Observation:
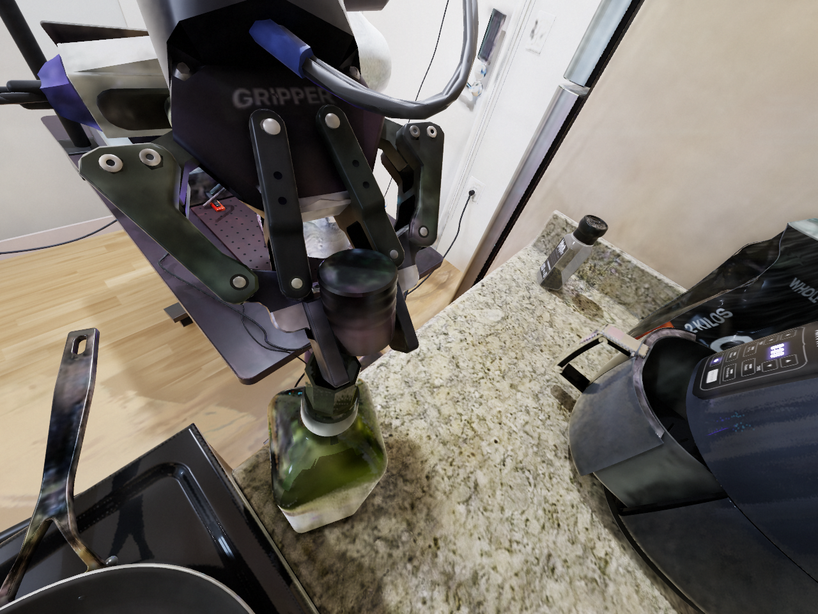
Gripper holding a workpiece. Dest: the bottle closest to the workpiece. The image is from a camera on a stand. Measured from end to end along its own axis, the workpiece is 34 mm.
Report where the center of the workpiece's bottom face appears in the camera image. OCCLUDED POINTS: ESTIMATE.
(361, 329)

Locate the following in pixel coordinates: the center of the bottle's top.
(333, 367)

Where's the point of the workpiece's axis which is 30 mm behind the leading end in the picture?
(358, 277)

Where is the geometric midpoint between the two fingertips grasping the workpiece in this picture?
(372, 363)

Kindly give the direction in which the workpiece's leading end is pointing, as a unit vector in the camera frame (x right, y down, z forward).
[-0.07, 0.73, 0.68]

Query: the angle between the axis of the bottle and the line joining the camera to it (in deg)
28 degrees

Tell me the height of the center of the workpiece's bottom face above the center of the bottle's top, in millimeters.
15 mm

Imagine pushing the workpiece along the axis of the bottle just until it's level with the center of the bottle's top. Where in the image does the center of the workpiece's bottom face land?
(357, 346)

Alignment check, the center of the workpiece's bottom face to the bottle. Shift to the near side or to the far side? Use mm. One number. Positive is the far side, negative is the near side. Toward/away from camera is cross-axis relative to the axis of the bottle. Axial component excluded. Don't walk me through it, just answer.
-13

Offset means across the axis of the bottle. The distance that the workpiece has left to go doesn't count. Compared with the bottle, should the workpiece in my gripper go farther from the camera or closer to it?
It should go closer to the camera.

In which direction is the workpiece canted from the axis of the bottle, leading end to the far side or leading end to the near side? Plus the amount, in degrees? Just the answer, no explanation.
Near side, 7 degrees

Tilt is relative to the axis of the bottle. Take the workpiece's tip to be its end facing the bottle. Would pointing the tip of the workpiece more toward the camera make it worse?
Yes

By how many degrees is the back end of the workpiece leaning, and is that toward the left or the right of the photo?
9°, toward the left.

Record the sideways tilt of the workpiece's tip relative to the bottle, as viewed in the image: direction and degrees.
Right, 9°

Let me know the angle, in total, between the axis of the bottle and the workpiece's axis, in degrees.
12 degrees
